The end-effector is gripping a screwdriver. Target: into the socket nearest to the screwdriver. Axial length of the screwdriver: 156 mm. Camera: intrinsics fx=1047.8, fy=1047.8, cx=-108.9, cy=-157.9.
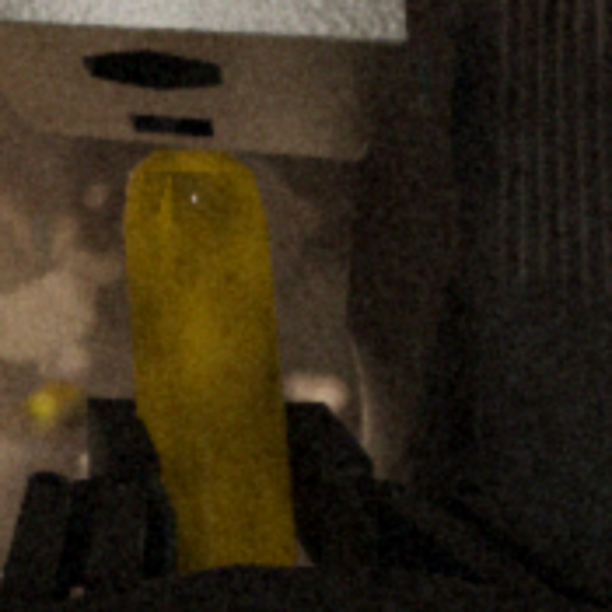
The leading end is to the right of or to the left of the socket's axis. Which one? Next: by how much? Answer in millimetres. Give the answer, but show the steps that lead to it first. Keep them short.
Leading end at (191, 149), socket at (152, 71)
Gap along the axis ≈ 13.7 mm
Pushed straight in, it lands at (192, 74)
Its miss has a component of 40.9 px to the right
Scale that way ≈ 5.54 px/mm
Offset = 40.9 / 5.54 = 7.4 mm
Answer: 7.4 mm right

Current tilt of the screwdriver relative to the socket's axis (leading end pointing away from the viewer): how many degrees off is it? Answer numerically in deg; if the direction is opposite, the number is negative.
-10

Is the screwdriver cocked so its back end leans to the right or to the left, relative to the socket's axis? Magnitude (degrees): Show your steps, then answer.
Leading end at (191, 149)
50 mm back along its center line: (209, 462)
If it were straight, that would be at (184, 466)
The difference has a component of 27.2 px to the right
At about 6.47 px/mm, that's 27.2 / 6.47 = 4.2 mm
Its back end leans asin(4.2 / 50) = 5° that way, so its leading end points to the left
Answer: 5° right
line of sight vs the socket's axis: 75°
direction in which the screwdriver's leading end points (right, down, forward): [0.02, -0.95, 0.30]
